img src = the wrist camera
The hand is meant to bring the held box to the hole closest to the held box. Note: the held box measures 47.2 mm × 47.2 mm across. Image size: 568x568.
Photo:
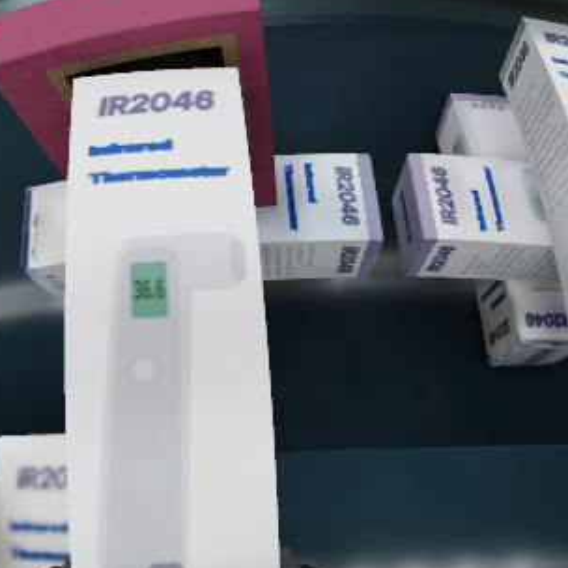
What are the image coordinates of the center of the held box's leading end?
(159, 116)
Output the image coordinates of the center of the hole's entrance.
(158, 105)
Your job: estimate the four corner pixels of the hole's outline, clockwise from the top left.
(64, 76), (220, 45), (237, 136), (110, 156)
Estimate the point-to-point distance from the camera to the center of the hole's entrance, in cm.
19.9 cm
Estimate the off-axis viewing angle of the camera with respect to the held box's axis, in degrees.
49.8
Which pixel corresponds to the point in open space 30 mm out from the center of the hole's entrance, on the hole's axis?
(162, 174)
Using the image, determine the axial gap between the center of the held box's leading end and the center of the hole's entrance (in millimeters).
6.9
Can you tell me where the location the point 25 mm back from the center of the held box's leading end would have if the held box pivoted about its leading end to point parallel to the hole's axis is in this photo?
(163, 176)
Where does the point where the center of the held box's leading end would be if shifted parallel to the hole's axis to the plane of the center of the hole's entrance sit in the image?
(158, 102)
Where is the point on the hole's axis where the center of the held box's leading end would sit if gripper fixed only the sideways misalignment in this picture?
(159, 120)
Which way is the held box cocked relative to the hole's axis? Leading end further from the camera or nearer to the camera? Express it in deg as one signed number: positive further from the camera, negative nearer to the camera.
-0.4
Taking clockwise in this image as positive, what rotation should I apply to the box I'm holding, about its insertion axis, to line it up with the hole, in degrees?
-9.3°
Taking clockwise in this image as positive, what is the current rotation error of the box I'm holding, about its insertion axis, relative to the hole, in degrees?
+9.3°
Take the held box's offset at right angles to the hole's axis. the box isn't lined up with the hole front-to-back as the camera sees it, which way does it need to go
back, away from the camera
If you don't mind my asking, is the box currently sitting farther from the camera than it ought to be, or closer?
closer
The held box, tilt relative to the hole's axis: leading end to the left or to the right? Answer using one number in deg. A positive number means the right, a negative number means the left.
0.9
